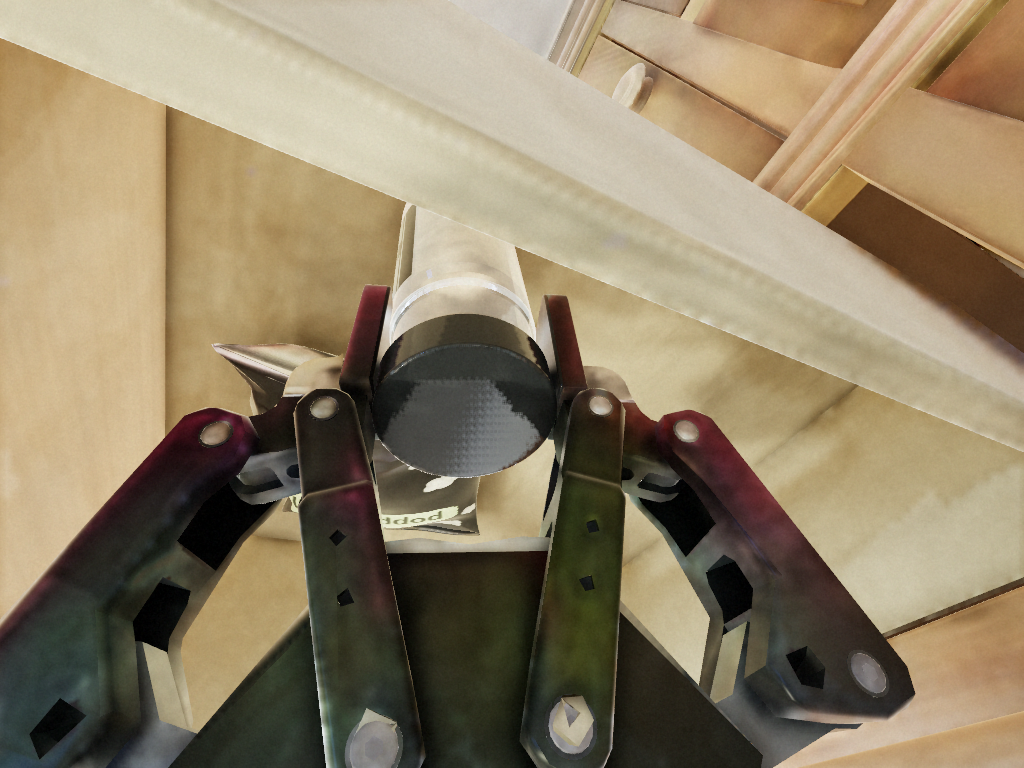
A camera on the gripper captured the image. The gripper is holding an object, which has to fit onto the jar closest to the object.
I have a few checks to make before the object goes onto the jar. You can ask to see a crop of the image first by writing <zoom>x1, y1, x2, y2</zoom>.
<zoom>270, 270, 590, 590</zoom>
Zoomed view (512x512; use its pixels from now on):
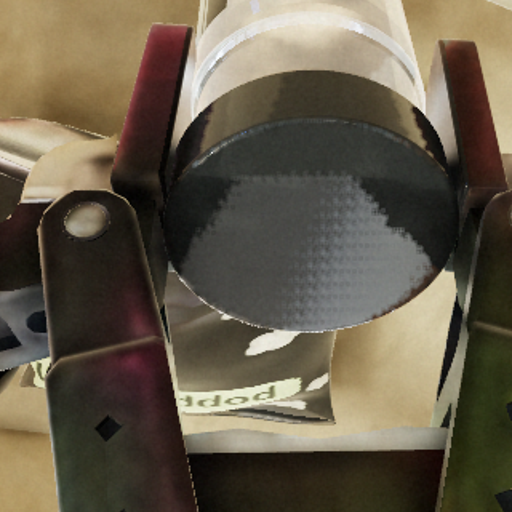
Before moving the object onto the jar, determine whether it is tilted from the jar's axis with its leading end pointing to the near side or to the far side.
far side
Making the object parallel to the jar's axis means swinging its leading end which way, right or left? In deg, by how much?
0 degrees
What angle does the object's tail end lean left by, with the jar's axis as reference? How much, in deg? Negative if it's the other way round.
0
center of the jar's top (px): (312, 164)
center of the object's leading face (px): (312, 186)
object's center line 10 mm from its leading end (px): (314, 228)
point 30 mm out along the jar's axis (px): (320, 309)
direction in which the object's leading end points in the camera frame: [-0.11, -0.64, 0.76]
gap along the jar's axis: 5.2 mm
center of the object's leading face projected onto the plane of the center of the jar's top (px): (311, 165)
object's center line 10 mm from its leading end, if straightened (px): (314, 231)
